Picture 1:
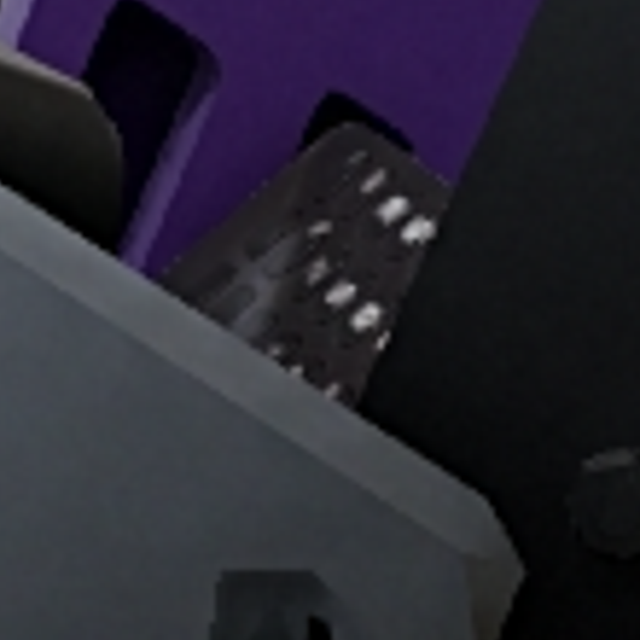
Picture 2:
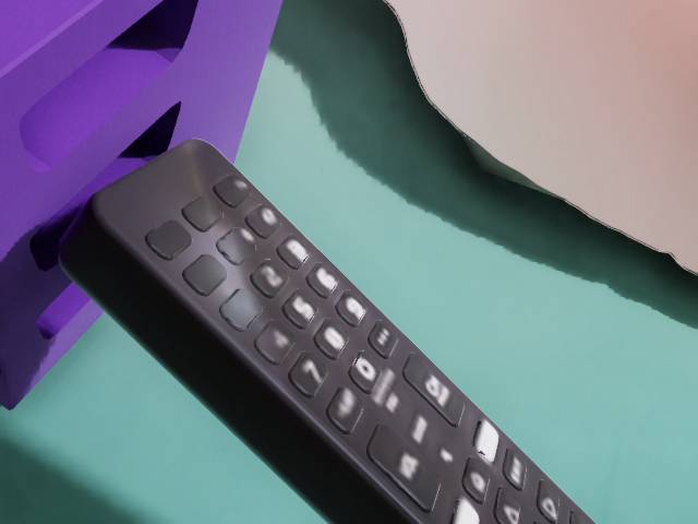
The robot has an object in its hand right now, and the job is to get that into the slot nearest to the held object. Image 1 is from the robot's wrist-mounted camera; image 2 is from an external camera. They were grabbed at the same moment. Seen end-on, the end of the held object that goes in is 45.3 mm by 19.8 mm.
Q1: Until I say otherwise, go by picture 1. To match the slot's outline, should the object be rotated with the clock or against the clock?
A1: against
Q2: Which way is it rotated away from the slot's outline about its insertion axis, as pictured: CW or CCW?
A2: CW
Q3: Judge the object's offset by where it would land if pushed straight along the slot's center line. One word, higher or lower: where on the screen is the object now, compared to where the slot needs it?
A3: higher
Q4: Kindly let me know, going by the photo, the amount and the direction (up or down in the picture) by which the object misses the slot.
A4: Up, 1.4 mm
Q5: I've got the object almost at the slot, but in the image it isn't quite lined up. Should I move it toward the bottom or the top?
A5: bottom
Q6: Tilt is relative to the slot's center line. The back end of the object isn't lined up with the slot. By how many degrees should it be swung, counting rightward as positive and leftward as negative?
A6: -8°
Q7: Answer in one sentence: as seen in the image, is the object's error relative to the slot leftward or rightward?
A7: Its error is leftward.
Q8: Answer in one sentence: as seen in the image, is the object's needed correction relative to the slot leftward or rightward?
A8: Its needed correction is rightward.
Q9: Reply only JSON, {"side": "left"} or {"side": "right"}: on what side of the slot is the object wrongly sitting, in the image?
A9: {"side": "left"}
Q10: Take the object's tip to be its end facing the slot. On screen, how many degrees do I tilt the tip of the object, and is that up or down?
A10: 8°, down
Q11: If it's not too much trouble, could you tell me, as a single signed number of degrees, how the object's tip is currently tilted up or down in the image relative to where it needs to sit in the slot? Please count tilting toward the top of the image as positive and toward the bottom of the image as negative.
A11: +8°
